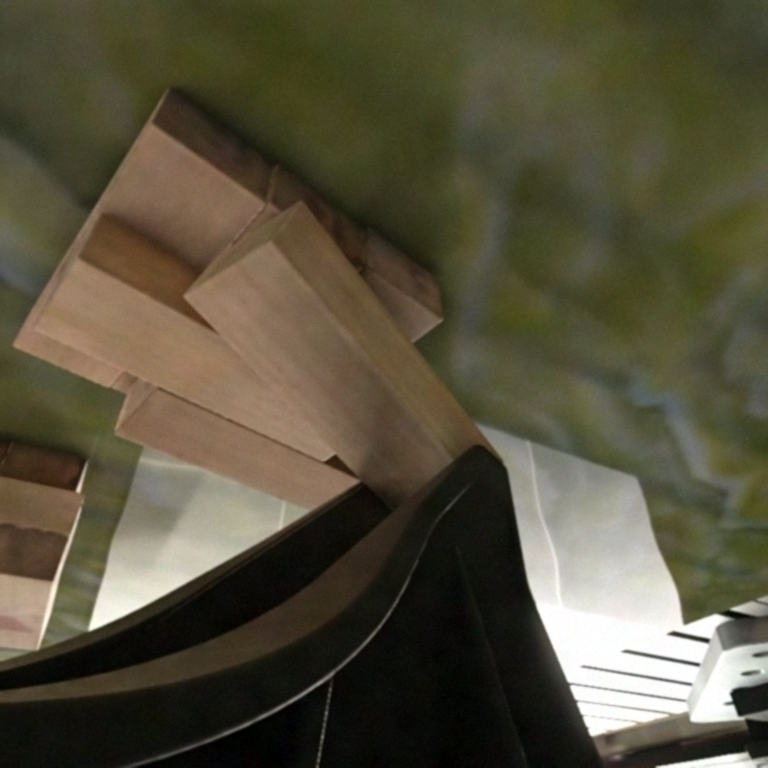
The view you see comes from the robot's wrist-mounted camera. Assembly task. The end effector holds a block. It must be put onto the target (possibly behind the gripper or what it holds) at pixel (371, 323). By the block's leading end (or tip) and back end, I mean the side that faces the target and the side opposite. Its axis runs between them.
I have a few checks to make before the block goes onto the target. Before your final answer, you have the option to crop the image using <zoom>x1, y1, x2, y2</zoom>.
<zoom>160, 140, 570, 550</zoom>
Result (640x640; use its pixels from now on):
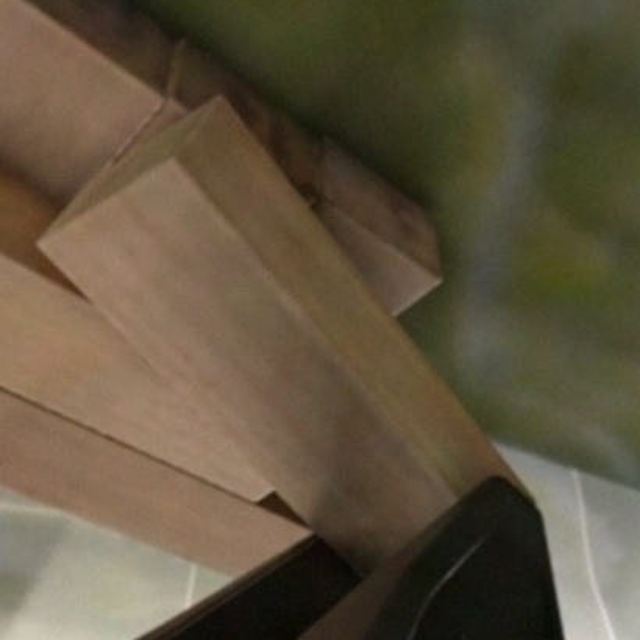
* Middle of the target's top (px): [330, 286]
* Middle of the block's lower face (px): [331, 352]
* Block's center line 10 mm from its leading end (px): [311, 402]
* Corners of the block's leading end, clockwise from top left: [89, 179], [221, 91], [538, 501], [407, 533]
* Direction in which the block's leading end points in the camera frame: [0.25, -0.67, 0.70]
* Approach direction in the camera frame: [-0.02, -0.76, 0.65]
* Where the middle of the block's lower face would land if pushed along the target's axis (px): [331, 275]

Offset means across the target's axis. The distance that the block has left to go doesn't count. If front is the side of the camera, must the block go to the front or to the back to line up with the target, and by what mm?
To the back, 2.3 mm.

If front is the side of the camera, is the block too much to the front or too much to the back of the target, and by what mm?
Too much to the front, 2.3 mm.

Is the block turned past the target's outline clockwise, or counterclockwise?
clockwise

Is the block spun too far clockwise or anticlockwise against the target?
clockwise

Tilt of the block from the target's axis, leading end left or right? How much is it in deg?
15 degrees right

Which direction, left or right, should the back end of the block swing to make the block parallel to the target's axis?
Right

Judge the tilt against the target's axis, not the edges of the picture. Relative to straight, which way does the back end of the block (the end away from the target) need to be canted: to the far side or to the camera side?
Far side

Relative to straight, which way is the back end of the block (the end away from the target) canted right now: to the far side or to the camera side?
Camera side
